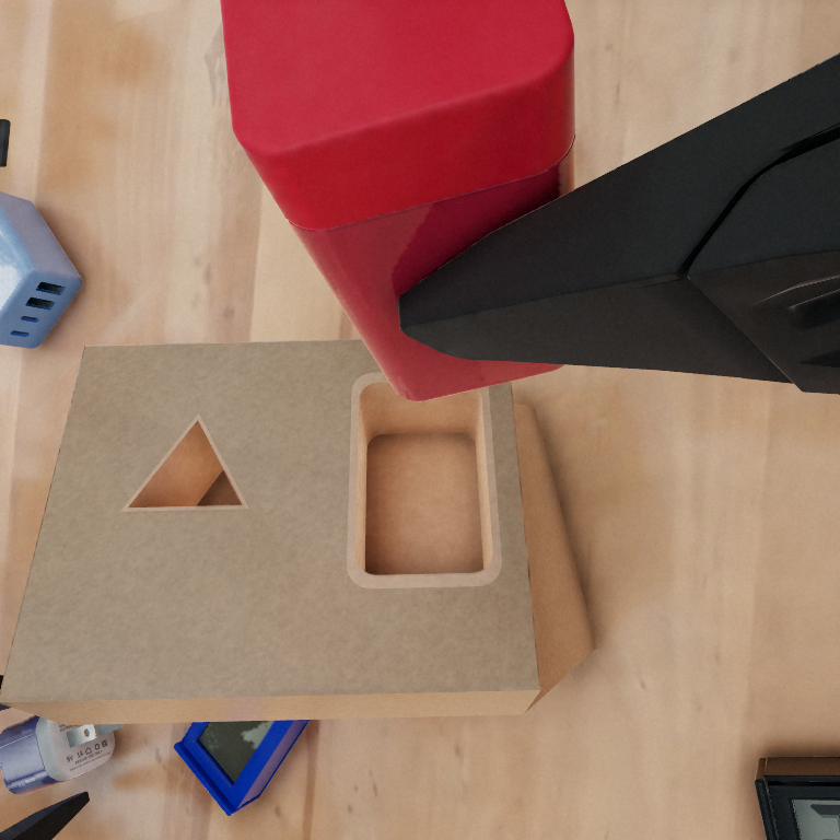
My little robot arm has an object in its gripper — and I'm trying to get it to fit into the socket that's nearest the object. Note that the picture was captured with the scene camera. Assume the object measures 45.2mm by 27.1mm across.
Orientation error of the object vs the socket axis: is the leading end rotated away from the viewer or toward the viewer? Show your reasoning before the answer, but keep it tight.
Leading end at (459,255)
30 mm back along its center line: (421,118)
If it were straight, that would be at (468,81)
The difference has a component of 30.3 px toward the viewer
At about 5.64 px/mm, that's 30.3 / 5.64 = 5.4 mm
Its rear end leans asin(5.4 / 30) = 10° that way, so its leading end points away from the viewer
So: away
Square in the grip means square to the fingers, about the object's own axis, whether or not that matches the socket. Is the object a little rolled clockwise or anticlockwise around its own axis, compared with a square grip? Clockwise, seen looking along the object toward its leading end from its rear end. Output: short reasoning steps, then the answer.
Across its leading end, its midline runs from (374,277) to (547,233)
Square in the fingers, that would run from (373,268) to (548,242)
So it's rolled about 7° anticlockwise
So: anticlockwise
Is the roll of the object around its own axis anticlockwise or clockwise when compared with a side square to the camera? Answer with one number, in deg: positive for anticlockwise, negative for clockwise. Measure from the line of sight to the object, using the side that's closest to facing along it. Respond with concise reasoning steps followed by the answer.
Across its leading end, its midline runs from (374,277) to (547,233)
Square to the camera, that would run from (374,281) to (546,229)
So it's rolled about 3° clockwise
So: -3
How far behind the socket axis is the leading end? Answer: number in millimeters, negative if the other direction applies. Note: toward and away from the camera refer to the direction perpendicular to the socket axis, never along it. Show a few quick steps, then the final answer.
Leading end at (459,255), socket at (422,471)
Gap along the axis ≈ 61.4 mm
Pushed straight in, it lands at (449,443)
Its miss has a component of 28.3 px away from the viewer
Scale that way ≈ 4.03 px/mm
Offset = 28.3 / 4.03 = 7.0 mm
So: 7.0
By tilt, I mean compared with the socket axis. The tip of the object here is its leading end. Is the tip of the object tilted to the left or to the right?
The tip is tilted to the right.
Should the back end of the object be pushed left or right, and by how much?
Right, 10°
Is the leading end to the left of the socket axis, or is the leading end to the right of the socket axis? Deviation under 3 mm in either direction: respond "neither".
right
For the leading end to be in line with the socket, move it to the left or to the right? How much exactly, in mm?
left, 6.1 mm
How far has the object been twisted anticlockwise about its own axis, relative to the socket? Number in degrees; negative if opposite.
7
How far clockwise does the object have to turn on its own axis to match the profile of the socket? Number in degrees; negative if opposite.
7
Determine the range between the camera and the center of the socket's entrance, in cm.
16.5 cm
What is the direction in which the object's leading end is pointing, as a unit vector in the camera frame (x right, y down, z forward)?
[0.20, 0.32, 0.93]
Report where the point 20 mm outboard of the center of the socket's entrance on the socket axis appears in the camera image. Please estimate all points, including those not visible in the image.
(421,426)
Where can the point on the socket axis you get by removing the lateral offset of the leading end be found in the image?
(418,291)
